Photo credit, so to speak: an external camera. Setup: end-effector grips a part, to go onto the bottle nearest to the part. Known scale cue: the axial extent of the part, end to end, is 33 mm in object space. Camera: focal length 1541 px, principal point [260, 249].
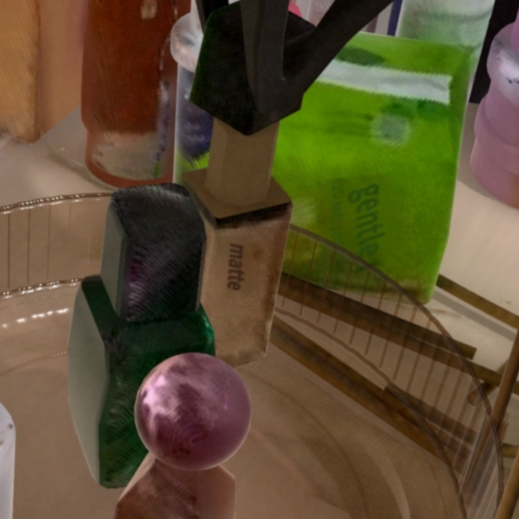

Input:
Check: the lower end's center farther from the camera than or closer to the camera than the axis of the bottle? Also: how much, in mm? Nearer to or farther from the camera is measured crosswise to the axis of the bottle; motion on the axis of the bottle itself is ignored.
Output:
1 mm farther
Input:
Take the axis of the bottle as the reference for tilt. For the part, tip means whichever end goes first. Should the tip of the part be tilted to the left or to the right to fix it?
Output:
The tip should be tilted to the right.
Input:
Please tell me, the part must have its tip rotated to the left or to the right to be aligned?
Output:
To the right.
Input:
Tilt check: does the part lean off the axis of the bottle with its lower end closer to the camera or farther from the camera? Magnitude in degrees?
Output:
3° closer
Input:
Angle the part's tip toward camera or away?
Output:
away
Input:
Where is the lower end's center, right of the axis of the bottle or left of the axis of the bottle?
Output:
left
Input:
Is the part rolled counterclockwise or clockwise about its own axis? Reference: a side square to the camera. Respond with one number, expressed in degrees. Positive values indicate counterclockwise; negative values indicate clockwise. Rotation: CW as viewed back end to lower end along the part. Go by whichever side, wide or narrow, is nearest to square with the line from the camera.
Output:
-33
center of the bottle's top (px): [247, 118]
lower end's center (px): [245, 104]
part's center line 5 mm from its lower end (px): [247, 91]
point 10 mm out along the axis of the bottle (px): [251, 94]
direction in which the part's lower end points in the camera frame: [-0.19, 0.78, 0.59]
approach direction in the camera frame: [-0.13, 0.76, 0.63]
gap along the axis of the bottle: 5 mm
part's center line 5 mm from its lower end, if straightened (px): [246, 92]
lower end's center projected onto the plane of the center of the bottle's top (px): [243, 116]
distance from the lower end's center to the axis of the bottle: 2 mm
